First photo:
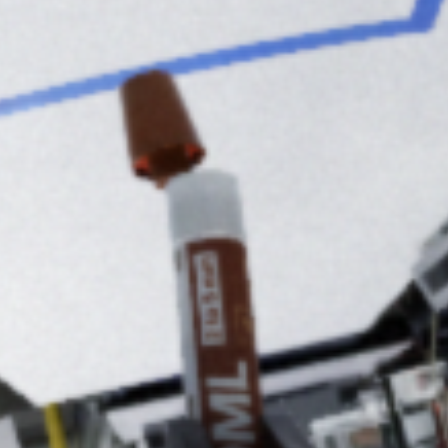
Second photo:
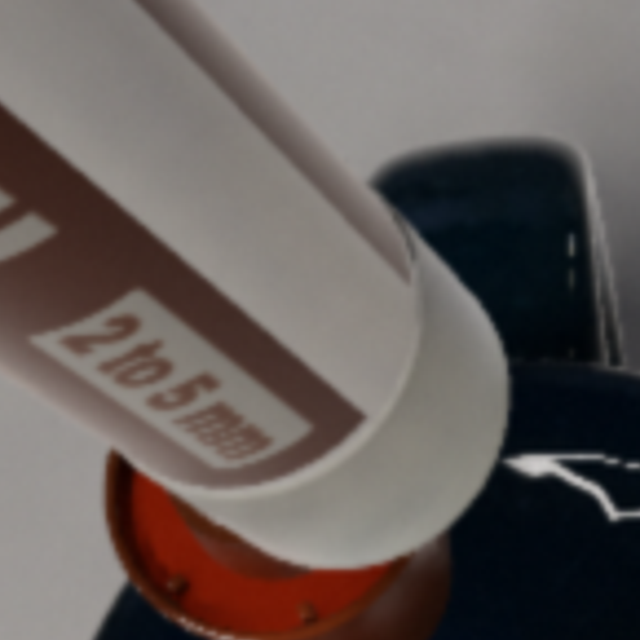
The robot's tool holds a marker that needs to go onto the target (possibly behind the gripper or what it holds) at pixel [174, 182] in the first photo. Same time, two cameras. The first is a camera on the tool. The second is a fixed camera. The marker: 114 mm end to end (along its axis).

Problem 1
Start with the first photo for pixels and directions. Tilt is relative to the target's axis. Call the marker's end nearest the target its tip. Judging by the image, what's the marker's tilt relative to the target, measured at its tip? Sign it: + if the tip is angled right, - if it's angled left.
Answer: 8.8°

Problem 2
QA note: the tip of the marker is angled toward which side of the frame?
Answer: Right

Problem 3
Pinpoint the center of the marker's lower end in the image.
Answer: [202, 184]

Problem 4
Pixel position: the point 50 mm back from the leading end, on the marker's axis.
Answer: [222, 391]

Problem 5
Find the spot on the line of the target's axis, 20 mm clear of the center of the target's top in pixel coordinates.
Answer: [195, 259]

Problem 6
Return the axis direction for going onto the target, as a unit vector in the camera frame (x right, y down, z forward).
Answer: [-0.20, -0.95, 0.23]

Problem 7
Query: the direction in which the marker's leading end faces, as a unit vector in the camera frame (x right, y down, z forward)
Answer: [-0.05, -0.97, 0.22]

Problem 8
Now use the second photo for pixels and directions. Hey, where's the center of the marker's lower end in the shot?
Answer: [352, 409]

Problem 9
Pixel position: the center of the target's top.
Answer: [248, 452]

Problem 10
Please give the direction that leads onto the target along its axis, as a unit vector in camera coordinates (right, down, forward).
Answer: [0.11, 0.33, 0.94]

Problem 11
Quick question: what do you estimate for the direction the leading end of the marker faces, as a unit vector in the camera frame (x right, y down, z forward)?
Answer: [0.26, 0.30, 0.92]

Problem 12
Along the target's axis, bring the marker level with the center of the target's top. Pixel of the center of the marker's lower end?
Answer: [359, 421]

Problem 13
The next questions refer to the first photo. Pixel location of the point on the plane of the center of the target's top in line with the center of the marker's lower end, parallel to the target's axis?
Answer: [199, 175]
